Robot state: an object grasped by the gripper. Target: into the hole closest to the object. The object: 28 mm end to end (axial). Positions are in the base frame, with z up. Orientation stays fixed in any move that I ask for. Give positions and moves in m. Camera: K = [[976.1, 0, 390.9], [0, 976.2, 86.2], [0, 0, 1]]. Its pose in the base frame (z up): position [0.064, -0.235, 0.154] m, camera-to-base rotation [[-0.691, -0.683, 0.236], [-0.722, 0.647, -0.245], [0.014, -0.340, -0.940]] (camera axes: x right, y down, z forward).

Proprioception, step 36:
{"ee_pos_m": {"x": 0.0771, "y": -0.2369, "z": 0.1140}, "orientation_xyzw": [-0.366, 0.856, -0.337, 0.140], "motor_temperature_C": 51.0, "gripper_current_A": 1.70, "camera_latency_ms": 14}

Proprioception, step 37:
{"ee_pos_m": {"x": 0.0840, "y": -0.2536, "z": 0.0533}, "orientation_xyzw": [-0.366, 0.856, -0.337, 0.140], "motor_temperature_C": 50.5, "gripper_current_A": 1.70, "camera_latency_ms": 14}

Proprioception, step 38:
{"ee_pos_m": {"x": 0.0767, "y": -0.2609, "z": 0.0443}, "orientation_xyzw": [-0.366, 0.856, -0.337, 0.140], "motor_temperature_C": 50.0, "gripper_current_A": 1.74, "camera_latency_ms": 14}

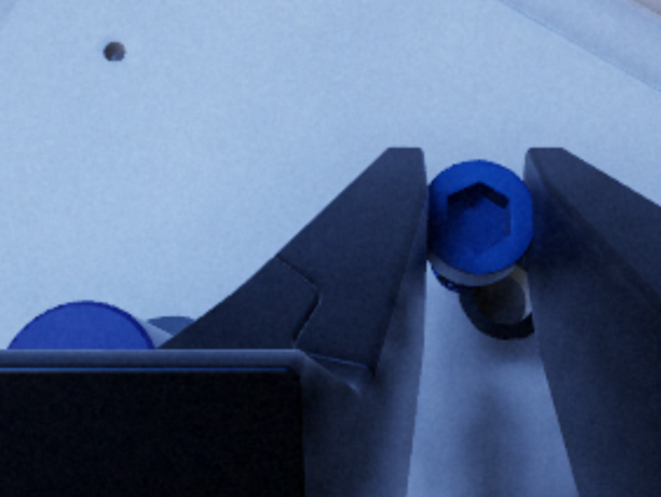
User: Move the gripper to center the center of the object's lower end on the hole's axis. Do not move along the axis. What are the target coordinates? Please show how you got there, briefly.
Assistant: Now at {"x": 0.0767, "y": -0.2609, "z": 0.0443}
Move by {"x": -0.0069, "y": -0.0031, "z": 0.0000}
x: 0.0767 - 0.0069 = 0.0698
y: -0.2609 - 0.0031 = -0.2640
z: 0.0443 + 0.0000 = 0.0443
Answer: {"x": 0.0698, "y": -0.2640, "z": 0.0443}
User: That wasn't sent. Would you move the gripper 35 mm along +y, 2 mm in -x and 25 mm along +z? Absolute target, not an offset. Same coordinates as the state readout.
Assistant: {"x": 0.0747, "y": -0.2259, "z": 0.0693}
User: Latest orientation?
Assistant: [-0.366, 0.856, -0.337, 0.140]
